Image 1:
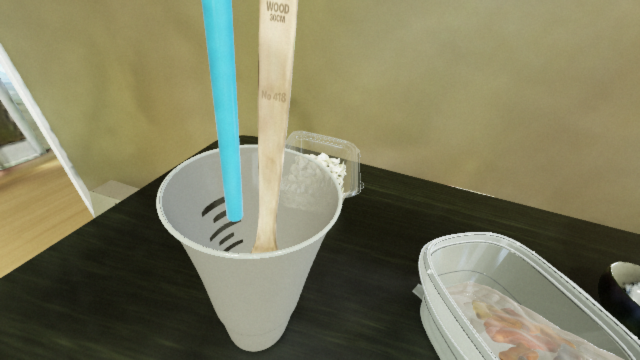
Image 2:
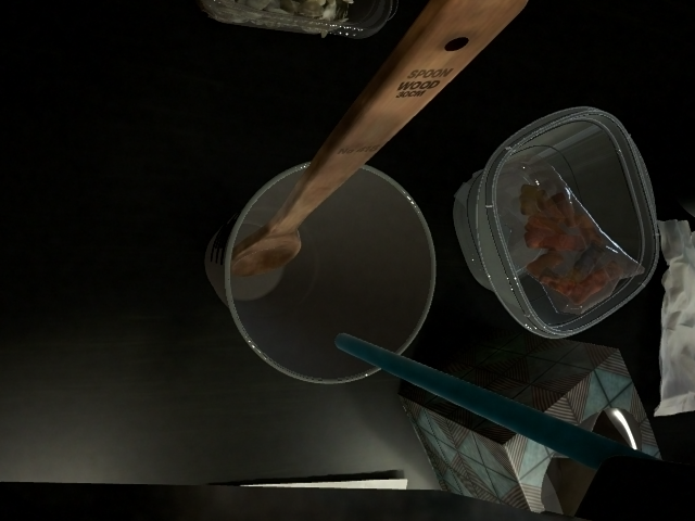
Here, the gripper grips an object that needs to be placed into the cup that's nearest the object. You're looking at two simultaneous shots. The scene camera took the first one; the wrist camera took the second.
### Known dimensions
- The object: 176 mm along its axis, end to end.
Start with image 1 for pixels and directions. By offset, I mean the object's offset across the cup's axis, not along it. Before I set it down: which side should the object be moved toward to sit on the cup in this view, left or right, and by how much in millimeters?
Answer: Right, 12.2 millimeters
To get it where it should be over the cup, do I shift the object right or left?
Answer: right
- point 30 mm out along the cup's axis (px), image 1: [258, 136]
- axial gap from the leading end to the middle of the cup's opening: 1.8 mm
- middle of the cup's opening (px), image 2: [339, 272]
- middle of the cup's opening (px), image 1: [258, 183]
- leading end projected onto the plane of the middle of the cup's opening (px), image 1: [235, 219]
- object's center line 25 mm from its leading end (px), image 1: [231, 173]
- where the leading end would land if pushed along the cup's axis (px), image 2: [340, 340]
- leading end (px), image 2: [341, 340]
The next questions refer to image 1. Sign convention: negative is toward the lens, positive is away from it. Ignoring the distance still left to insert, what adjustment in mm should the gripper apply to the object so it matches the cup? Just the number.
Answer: 26.9
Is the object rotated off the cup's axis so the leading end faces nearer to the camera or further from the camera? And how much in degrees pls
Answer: 1.1 deg further
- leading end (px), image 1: [235, 216]
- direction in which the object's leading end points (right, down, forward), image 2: [-0.41, -0.04, 0.91]
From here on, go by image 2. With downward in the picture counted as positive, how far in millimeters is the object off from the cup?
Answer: +28.3 mm
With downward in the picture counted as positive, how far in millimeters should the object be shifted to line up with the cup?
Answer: -28.3 mm
